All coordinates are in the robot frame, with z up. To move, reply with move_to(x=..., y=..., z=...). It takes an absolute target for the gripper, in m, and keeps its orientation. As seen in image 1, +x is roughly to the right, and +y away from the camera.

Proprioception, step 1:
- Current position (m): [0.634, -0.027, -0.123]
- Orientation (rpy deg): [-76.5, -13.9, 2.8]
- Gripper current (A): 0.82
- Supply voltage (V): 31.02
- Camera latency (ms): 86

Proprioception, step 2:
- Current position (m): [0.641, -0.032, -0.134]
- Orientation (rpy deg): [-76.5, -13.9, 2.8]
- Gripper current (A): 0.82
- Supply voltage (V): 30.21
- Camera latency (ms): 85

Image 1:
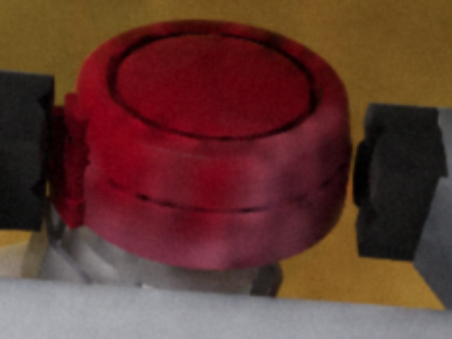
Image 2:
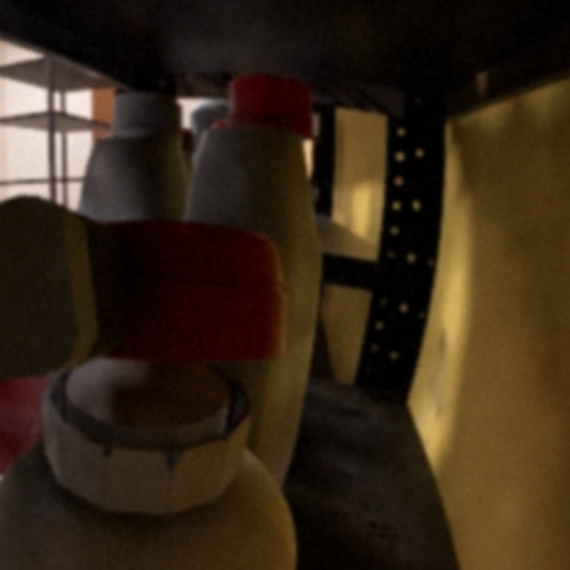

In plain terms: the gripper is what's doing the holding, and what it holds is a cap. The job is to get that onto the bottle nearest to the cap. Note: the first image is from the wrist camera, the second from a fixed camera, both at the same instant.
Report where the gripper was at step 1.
[0.634, -0.027, -0.123]
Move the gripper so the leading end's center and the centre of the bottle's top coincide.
move_to(x=0.639, y=-0.034, z=-0.143)
